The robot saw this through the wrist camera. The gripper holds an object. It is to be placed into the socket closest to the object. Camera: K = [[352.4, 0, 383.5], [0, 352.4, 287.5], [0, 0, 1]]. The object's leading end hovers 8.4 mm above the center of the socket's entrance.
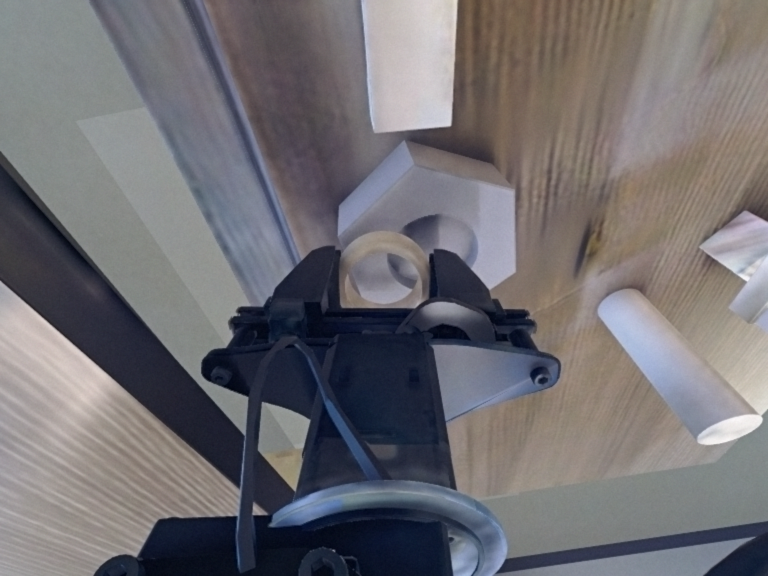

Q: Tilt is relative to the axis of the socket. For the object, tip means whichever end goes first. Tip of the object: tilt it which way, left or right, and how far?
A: 2° to the left
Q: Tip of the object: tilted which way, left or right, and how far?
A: 2° to the right
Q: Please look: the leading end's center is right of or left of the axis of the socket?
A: left
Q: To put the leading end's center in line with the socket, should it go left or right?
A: right
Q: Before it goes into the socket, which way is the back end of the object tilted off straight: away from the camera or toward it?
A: The back end is tilted 12° toward the camera.
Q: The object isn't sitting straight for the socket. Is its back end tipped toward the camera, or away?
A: Toward
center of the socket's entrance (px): (432, 256)
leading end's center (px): (383, 272)
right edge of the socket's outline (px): (478, 245)
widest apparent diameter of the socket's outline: 93 px
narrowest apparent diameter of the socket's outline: 74 px
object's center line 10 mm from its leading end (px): (383, 282)
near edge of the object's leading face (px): (372, 231)
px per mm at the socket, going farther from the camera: 1.7
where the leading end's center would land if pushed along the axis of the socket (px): (381, 262)
